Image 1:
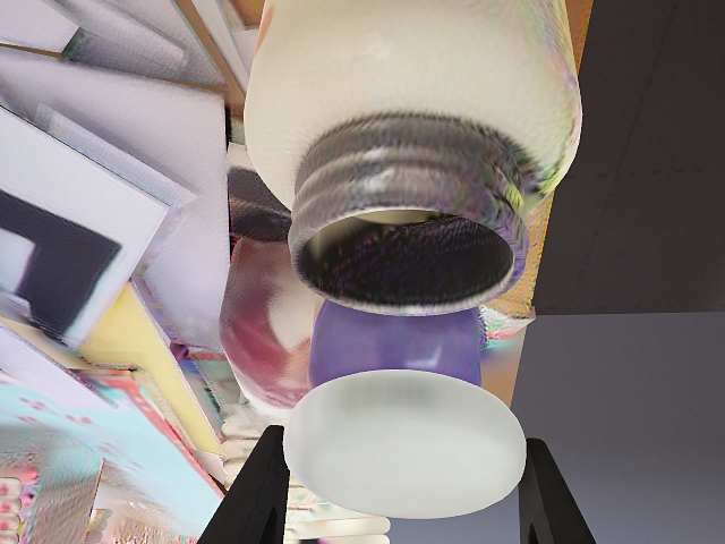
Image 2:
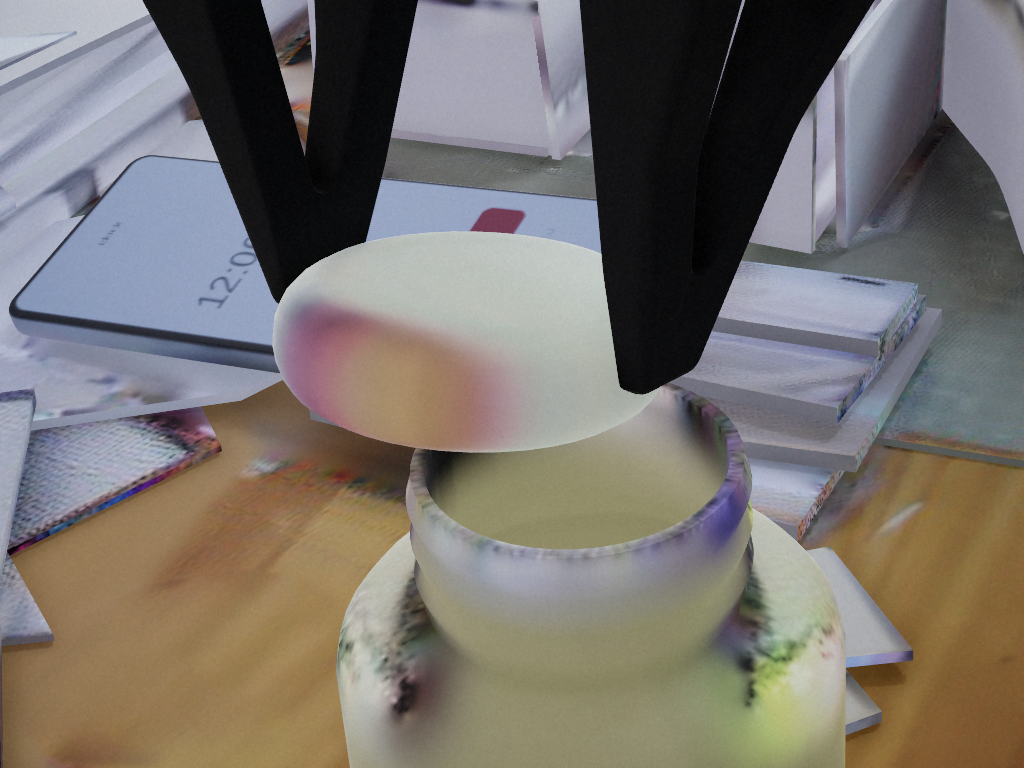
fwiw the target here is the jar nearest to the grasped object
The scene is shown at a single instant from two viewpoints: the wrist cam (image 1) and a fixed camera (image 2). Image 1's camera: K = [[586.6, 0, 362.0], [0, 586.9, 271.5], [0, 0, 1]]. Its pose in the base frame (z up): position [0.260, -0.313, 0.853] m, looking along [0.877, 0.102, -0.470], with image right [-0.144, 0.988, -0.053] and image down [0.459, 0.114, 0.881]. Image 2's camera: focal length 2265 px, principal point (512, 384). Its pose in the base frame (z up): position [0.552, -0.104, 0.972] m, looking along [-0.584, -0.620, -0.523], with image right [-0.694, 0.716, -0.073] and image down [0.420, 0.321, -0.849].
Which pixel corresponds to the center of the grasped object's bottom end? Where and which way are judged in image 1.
(403, 418)
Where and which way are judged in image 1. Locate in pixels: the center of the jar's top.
(406, 269)
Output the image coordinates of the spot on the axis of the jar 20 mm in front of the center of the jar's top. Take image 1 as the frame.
(404, 362)
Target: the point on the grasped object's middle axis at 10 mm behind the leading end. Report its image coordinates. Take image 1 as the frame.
(402, 462)
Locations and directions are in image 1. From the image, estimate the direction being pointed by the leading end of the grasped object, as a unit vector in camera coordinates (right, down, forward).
[0.08, -0.76, 0.64]
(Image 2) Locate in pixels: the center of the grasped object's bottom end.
(471, 390)
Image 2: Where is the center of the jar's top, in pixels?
(576, 459)
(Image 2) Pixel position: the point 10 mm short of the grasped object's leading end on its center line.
(473, 317)
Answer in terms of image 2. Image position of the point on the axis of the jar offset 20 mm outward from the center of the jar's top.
(568, 337)
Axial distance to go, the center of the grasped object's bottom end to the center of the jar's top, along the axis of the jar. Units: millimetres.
24.6 mm
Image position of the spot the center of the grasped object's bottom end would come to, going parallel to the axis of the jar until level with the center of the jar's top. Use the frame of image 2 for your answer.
(487, 546)
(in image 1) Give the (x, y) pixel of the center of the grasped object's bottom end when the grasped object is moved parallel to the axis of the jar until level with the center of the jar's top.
(405, 315)
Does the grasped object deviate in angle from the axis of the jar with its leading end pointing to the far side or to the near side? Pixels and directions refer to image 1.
far side
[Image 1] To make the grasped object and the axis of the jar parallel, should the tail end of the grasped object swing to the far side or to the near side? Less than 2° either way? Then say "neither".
far side
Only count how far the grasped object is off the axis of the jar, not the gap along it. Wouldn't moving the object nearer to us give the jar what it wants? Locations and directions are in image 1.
Yes
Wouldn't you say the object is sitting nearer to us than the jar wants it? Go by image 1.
No
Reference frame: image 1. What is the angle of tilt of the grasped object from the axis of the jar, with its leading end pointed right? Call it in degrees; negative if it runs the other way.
1
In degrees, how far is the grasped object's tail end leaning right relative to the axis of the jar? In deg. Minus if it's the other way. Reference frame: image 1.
-1
